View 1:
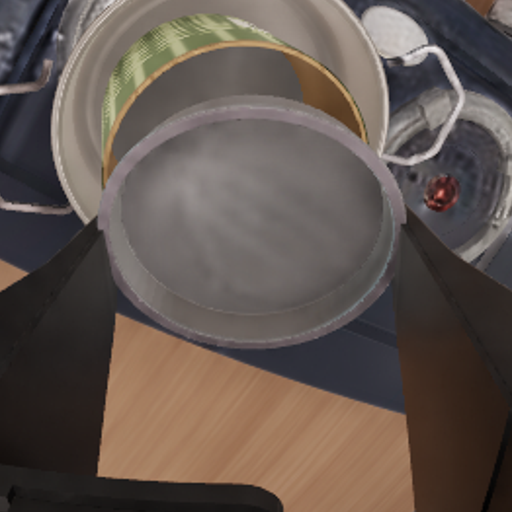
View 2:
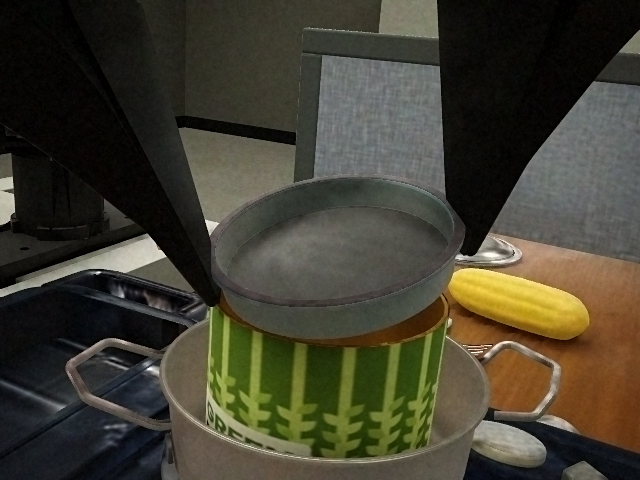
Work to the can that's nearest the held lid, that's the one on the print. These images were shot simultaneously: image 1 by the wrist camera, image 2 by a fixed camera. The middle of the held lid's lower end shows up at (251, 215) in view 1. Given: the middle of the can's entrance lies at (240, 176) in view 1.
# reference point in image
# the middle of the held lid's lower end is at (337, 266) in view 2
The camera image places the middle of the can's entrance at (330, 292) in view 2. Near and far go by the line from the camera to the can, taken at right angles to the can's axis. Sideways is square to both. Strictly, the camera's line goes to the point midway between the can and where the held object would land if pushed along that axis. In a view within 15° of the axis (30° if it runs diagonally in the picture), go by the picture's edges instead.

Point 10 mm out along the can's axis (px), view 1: (249, 192)
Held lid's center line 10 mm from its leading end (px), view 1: (251, 243)
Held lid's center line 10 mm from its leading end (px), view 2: (332, 232)
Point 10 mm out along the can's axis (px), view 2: (333, 257)
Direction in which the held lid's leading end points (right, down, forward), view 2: [0.13, 0.86, 0.50]
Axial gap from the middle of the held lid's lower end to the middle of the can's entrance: 9.6 mm
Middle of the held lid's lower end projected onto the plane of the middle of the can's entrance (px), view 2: (334, 301)
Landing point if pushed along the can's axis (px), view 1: (243, 198)
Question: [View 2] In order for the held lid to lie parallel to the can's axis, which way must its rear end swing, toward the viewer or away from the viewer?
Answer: Away
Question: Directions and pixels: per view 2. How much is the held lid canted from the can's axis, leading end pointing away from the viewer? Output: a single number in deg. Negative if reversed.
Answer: 12.9
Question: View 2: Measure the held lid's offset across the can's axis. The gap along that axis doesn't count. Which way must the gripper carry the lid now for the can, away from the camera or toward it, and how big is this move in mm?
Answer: Away from the camera, 5.5 mm.
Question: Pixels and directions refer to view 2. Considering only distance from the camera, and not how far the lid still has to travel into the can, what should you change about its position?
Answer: Move it farther from the camera
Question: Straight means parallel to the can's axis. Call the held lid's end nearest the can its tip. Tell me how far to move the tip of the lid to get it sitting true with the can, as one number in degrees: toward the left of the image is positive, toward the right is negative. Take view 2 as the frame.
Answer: 11.1°
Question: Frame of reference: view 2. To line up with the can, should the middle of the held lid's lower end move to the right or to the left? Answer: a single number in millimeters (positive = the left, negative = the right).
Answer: 1.3
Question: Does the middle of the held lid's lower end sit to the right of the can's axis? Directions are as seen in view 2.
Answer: Yes
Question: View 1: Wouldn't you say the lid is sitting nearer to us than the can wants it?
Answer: No
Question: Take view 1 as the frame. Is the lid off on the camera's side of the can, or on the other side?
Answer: the other side
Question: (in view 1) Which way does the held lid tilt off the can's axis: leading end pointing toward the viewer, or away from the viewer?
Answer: Toward
